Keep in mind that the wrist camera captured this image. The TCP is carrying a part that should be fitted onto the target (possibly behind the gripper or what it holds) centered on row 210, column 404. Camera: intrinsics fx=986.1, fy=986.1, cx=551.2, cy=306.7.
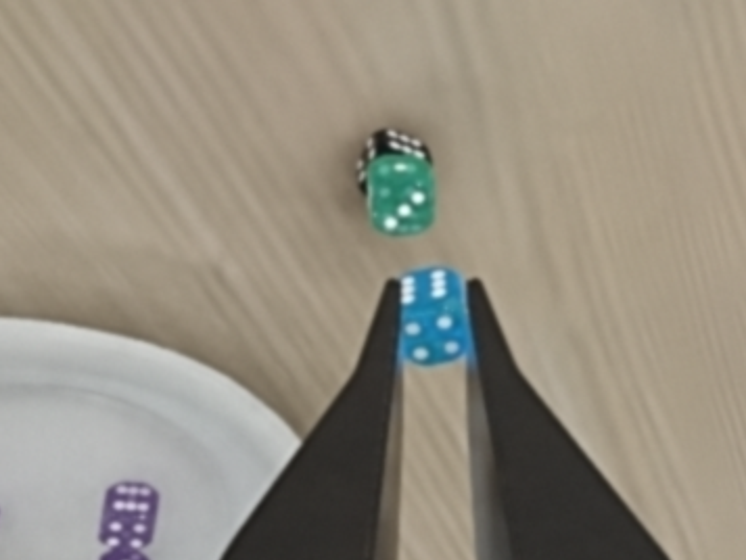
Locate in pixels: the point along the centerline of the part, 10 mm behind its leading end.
(432, 325)
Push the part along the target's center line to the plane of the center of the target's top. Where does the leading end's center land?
(413, 219)
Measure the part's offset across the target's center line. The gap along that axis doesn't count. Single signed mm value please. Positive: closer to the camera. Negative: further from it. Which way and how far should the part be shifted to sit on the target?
2.7
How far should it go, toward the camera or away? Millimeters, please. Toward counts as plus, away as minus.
+2.7 mm
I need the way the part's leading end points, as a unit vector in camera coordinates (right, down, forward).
[-0.11, -0.58, 0.81]
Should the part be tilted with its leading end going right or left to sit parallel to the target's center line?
Left
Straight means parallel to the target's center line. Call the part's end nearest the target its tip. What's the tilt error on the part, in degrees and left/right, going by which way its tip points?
6° right
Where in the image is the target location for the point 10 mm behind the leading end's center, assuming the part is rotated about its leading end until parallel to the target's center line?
(438, 325)
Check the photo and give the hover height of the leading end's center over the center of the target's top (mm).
30.0 mm
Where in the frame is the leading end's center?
(431, 295)
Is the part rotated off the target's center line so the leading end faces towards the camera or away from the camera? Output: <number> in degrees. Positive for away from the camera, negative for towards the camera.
1
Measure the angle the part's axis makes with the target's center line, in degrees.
7°
